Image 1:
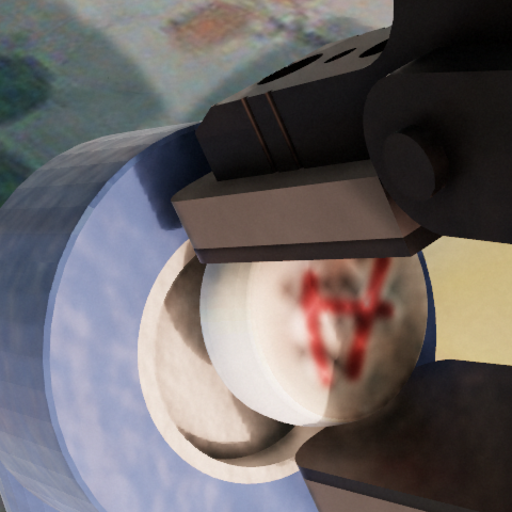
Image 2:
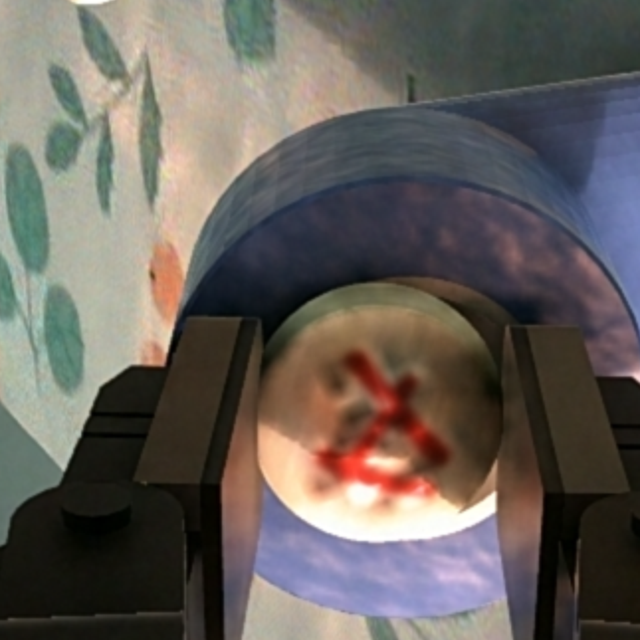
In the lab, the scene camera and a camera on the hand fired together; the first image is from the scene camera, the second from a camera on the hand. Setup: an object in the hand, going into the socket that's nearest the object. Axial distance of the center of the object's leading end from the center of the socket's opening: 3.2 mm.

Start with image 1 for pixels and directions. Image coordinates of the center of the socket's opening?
(260,349)

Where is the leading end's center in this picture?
(287,309)

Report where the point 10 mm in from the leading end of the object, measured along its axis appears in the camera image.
(347,306)

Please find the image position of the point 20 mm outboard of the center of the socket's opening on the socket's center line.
(367,364)

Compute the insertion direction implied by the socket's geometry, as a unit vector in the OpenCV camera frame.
[-0.52, -0.11, 0.84]

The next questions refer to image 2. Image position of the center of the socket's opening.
(407,413)

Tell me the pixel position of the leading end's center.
(376,395)

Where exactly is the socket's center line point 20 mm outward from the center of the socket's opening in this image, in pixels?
(415,505)

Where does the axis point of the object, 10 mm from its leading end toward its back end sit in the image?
(376,428)

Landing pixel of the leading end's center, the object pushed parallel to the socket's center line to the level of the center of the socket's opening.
(375,382)

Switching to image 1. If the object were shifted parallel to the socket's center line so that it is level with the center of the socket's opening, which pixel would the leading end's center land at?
(271,307)

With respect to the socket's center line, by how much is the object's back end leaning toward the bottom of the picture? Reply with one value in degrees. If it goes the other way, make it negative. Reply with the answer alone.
-4

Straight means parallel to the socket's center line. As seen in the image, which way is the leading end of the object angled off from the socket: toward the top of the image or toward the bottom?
bottom

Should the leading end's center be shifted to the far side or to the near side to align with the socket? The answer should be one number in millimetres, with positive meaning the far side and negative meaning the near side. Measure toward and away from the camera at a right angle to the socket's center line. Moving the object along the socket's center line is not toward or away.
-0.8

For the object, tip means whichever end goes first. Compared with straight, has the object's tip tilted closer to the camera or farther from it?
Closer to the camera.

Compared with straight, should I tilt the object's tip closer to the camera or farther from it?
Farther from the camera.

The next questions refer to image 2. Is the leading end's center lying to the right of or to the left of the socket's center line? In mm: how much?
Left, 3.1 mm

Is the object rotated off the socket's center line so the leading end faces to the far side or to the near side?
Far side

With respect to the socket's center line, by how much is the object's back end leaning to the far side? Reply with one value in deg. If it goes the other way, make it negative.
-7
